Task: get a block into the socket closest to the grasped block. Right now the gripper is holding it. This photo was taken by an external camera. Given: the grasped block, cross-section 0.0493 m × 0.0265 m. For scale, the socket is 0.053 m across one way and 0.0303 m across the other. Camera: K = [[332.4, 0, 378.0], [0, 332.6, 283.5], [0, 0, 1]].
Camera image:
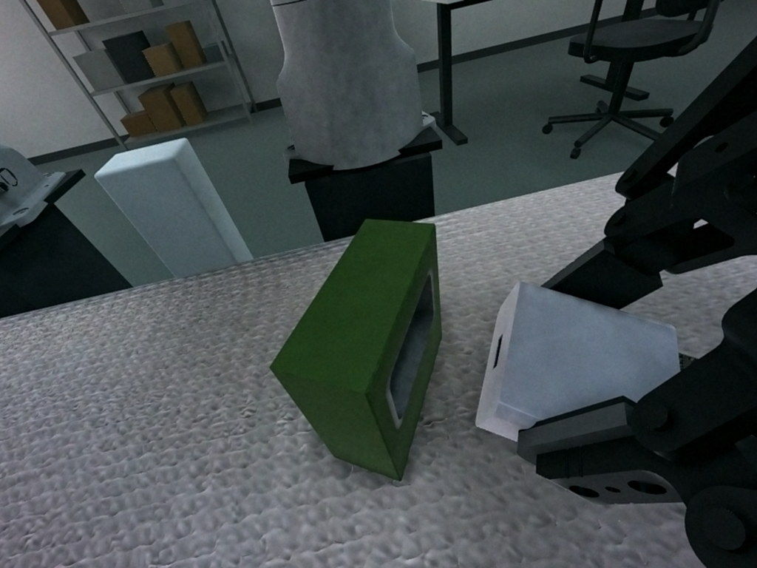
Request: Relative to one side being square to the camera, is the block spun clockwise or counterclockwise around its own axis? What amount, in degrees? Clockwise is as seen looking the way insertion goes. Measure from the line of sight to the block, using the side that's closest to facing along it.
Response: Clockwise, 25 deg
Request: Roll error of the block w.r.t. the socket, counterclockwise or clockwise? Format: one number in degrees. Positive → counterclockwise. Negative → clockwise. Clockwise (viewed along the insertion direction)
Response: 10
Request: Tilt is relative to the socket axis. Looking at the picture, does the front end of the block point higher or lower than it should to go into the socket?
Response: higher
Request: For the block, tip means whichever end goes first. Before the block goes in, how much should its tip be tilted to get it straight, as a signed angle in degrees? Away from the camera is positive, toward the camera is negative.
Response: +12°
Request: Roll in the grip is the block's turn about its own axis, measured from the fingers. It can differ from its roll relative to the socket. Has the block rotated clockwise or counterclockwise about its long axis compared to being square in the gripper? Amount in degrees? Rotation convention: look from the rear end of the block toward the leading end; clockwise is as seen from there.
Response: Counterclockwise, 10 deg
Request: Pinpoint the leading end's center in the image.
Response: (497, 351)
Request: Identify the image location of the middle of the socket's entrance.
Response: (415, 343)
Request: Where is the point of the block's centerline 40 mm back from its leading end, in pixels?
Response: (619, 392)
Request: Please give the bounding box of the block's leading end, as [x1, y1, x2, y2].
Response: [473, 275, 521, 428]
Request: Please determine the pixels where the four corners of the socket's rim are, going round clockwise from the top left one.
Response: (430, 269), (434, 316), (399, 424), (388, 383)
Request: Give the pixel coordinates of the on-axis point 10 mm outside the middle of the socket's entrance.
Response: (441, 348)
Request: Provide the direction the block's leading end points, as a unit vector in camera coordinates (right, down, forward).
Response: [-0.94, -0.30, 0.19]
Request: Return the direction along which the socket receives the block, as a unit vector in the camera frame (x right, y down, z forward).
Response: [-0.92, -0.13, 0.36]
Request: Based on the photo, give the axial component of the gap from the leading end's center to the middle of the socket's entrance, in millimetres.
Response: 30.1 mm
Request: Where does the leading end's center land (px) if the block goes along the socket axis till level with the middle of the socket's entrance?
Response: (415, 335)
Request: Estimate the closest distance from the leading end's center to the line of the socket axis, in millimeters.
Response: 4.2 mm
